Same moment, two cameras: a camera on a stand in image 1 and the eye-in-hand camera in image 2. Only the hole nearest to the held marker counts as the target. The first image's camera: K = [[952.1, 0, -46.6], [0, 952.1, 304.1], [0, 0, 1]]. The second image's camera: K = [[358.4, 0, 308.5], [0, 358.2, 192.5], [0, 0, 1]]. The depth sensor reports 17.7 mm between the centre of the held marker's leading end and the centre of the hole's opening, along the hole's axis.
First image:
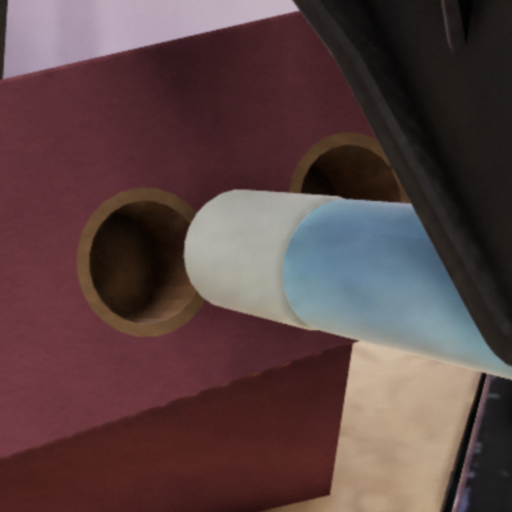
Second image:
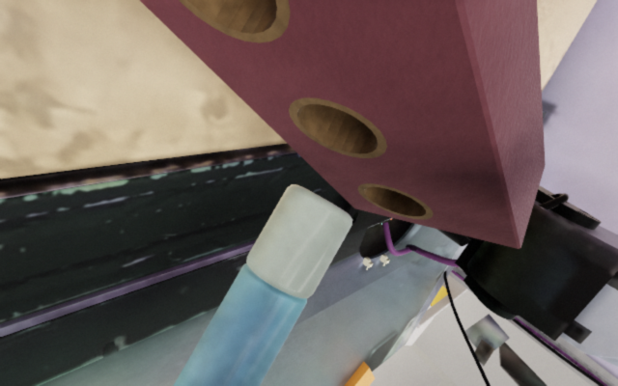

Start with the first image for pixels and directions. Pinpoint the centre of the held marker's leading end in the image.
(229, 248)

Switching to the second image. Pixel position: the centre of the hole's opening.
(336, 130)

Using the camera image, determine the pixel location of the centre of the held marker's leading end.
(322, 200)

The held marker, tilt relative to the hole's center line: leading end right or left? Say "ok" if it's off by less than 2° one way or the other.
right

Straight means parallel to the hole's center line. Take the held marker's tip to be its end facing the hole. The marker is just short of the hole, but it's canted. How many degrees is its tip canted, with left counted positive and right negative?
-5°

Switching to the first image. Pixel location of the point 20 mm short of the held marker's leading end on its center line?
(309, 261)

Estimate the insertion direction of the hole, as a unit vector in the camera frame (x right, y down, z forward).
[-0.24, 0.00, 0.97]

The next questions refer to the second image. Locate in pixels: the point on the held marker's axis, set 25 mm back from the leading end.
(276, 280)

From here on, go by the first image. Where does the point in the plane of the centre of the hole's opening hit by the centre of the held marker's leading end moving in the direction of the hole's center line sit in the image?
(181, 253)

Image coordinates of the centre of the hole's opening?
(146, 262)

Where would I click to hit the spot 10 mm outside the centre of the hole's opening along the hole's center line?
(171, 259)

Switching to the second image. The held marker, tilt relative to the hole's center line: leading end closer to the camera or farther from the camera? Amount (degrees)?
10° closer

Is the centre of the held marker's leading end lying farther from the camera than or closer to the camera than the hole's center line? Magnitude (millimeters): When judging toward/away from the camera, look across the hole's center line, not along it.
5.8 mm farther

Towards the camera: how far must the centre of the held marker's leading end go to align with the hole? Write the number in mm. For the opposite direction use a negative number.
5.8

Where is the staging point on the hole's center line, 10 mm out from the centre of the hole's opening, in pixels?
(321, 162)

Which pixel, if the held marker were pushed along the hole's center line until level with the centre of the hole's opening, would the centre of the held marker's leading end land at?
(347, 145)

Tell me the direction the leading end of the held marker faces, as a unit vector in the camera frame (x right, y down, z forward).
[0.50, -0.86, 0.06]

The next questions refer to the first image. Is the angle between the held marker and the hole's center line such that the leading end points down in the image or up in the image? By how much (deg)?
10° up

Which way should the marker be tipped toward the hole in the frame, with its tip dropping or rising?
dropping
